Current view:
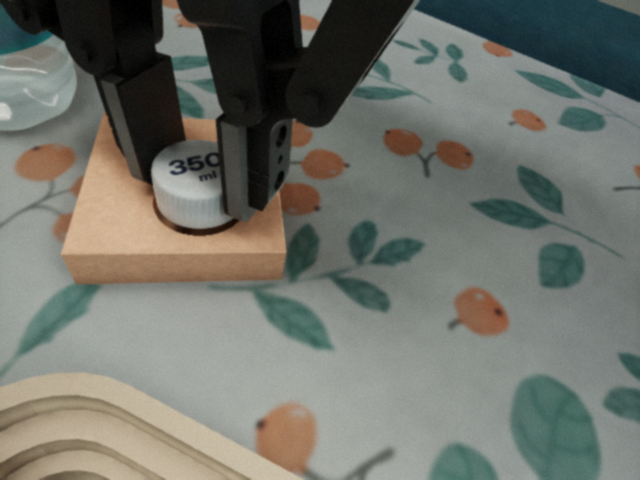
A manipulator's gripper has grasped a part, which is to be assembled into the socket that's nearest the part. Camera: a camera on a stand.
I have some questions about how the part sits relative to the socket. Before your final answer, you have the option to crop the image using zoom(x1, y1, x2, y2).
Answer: zoom(130, 130, 320, 320)
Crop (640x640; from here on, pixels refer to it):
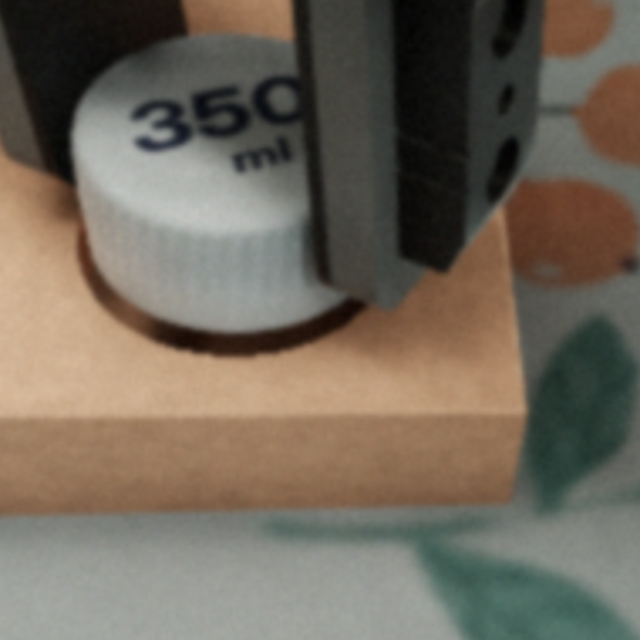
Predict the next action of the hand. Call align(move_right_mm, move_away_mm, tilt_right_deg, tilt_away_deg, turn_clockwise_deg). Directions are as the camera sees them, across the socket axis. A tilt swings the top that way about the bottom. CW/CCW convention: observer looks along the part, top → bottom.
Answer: align(-0.2, 0.5, 1, -1, 0)
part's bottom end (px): [240, 227]
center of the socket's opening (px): [239, 238]
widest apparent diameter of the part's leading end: 295 px
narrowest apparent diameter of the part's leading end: 199 px
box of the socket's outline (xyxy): [76, 135, 392, 356]
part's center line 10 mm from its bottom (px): [235, 155]
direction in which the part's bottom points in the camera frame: [-0.16, 0.64, 0.75]
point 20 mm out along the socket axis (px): [230, 91]
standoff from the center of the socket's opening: 2.2 mm
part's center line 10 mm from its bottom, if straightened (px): [236, 156]
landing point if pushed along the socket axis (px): [241, 242]
